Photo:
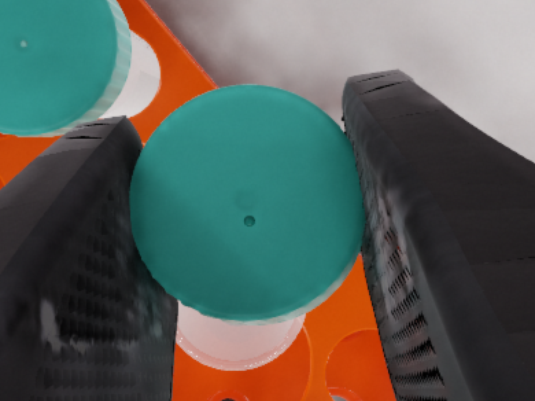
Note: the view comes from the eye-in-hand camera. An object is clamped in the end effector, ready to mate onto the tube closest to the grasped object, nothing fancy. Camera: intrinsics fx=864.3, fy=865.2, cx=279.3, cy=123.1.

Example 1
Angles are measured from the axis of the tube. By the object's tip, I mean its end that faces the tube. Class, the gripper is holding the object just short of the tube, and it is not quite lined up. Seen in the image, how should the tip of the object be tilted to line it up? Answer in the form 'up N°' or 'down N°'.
up 14°
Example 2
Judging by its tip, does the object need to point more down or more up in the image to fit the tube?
up
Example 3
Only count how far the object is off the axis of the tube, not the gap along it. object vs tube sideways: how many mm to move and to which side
2.4 mm, left
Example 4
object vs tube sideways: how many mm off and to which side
2.4 mm, right
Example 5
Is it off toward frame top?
Yes
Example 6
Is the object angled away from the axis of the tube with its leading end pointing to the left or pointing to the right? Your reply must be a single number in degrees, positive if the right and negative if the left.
+5
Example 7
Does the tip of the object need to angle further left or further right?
Further left
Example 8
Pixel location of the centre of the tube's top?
(234, 298)
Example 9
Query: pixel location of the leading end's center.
(256, 213)
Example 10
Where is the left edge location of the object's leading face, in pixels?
(148, 215)
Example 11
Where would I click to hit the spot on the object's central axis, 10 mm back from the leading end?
(246, 198)
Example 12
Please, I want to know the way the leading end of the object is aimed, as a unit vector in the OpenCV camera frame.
[0.07, 0.23, 0.97]
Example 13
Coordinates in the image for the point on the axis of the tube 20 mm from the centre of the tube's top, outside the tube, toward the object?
(230, 343)
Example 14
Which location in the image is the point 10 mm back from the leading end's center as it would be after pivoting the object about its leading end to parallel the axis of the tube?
(257, 226)
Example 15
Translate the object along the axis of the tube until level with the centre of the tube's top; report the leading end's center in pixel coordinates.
(256, 201)
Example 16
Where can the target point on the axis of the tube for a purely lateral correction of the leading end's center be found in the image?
(231, 325)
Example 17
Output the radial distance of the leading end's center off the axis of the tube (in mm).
11.3
